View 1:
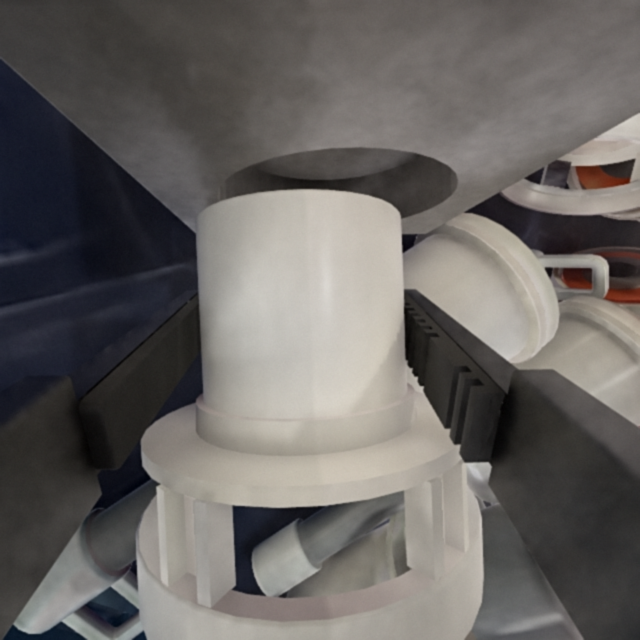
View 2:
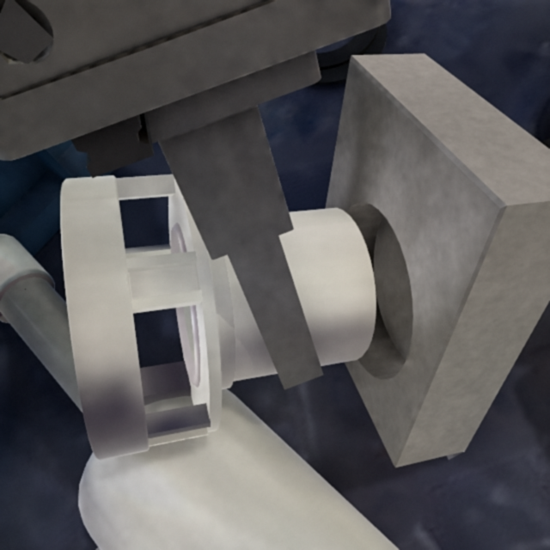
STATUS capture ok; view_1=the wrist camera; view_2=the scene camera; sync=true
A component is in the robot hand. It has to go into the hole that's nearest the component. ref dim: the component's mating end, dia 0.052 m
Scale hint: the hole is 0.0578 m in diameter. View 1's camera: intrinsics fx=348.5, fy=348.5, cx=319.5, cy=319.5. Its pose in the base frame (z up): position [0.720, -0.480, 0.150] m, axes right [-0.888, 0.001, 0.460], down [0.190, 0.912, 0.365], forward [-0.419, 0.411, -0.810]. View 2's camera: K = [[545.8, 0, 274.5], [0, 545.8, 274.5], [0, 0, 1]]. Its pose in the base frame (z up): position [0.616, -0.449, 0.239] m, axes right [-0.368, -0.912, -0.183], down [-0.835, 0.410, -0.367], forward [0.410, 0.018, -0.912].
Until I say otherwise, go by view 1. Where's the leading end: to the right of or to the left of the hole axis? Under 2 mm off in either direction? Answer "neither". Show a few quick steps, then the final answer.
Leading end at [299, 224], hole at [335, 201]
Gap along the axis ≈ 4.5 mm
Pushed straight in, it lands at [298, 206]
Its miss has a component of 37.2 px to the left
Scale that way ≈ 3.87 px/mm
Offset = 37.2 / 3.87 = 9.6 mm
Answer: Left
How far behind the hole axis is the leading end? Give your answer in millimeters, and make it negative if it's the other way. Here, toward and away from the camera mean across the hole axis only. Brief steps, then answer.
View 1: leading end at [299, 224], hole at [335, 201]
View 2: leading end at [342, 283], hole at [367, 291]
Let g be the gap along the axis, d the offset away from view 1's camera, and s the offset to the right in view 1
s ≈ -9.6 mm
In view 1 it looks 5.1 mm out along the axis: 0.95 g + 0.3 d + 0.02 s = 5.1
In view 2 it looks -3.6 mm across the axis (down is positive): 0.77 d + 0.64 s = -3.6
Solving: g = 4.5 mm, d = 3.3 mm
Answer: +3.3
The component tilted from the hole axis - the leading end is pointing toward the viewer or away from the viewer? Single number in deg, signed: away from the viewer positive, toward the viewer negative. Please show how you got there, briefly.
If it were straight, the component would be seen about 76° from end-on
It's seen about 75° from end-on
Its back end leans 76 - 75 = 1° toward the viewer, so its leading end points away from the viewer
Answer: +1
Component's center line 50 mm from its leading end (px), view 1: [307, 412]
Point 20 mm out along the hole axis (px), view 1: [338, 280]
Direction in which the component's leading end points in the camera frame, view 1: [-0.04, -1.00, -0.02]
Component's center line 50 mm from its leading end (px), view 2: [196, 303]
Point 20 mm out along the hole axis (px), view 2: [309, 299]
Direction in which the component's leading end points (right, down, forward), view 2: [0.96, -0.12, 0.26]
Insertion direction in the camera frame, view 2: [0.96, -0.12, 0.26]
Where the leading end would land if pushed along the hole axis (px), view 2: [354, 282]
